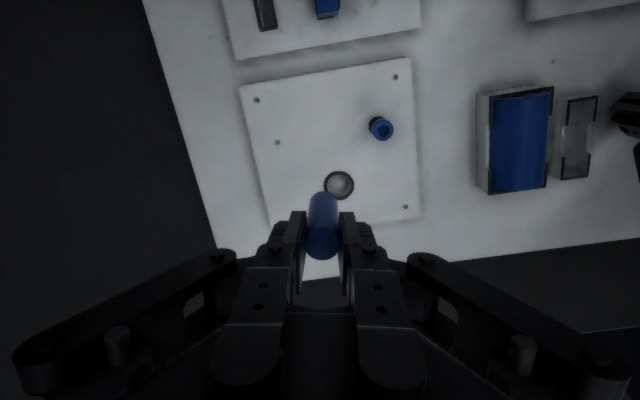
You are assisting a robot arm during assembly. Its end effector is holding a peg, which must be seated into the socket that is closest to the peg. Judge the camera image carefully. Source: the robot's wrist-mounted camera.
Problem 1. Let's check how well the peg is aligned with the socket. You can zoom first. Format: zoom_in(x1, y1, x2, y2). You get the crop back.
zoom_in(270, 150, 420, 300)
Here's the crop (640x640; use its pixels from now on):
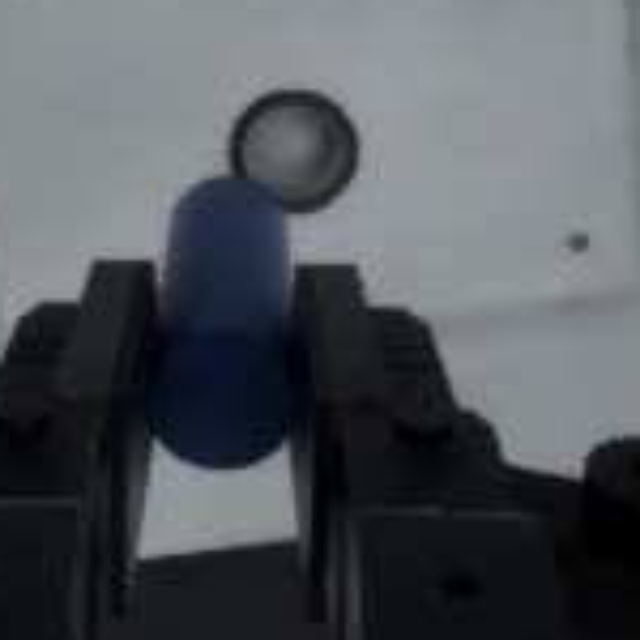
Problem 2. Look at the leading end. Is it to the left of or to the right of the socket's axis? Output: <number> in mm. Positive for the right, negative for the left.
-11
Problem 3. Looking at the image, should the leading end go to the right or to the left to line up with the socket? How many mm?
11 mm right
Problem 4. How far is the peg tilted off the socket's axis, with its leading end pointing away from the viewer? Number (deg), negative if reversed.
1.5
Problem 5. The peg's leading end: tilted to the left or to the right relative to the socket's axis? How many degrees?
0.7 degrees right
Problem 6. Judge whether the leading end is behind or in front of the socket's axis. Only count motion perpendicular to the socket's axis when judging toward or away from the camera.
In front
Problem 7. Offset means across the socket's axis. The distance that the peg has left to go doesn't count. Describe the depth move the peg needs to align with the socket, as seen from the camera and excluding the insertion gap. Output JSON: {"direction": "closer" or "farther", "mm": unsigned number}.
{"direction": "farther", "mm": 6}
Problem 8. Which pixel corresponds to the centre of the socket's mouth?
[294, 153]
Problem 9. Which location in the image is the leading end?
[228, 231]
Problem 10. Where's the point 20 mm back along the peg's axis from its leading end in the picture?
[225, 288]
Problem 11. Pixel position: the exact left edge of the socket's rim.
[243, 156]
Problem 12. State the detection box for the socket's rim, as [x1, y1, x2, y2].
[243, 105, 345, 201]
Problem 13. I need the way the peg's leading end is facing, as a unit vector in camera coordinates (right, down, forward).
[0.03, -0.34, 0.94]
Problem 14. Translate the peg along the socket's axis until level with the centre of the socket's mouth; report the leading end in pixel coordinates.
[229, 121]
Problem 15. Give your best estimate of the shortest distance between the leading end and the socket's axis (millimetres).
12
